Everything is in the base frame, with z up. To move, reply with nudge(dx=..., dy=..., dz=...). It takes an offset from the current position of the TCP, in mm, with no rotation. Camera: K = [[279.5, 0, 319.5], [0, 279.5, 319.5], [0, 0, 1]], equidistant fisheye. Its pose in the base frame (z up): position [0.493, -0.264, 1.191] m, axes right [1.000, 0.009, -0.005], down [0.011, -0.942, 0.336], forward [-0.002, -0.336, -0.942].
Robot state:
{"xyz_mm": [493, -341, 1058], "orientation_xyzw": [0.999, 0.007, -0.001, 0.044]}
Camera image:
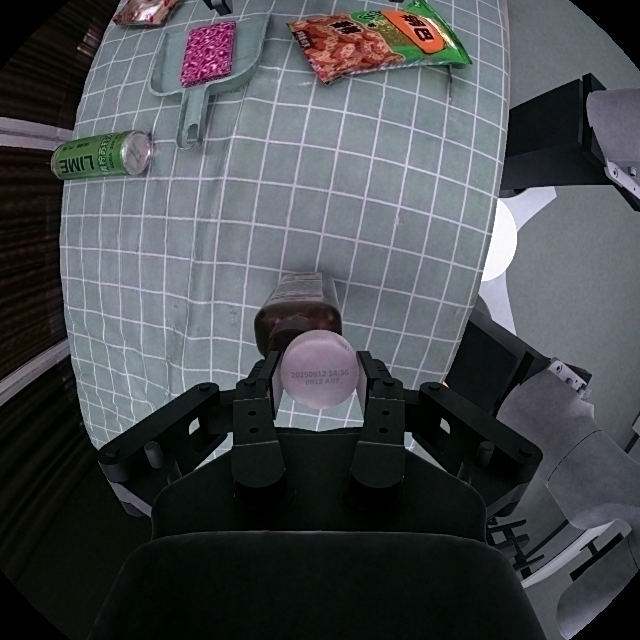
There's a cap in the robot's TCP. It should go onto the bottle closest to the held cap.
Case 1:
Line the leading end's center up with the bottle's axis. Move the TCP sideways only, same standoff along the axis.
nudge(dx=-16, dy=2, dz=0)
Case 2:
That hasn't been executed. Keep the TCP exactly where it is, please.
nudge(dx=0, dy=0, dz=0)
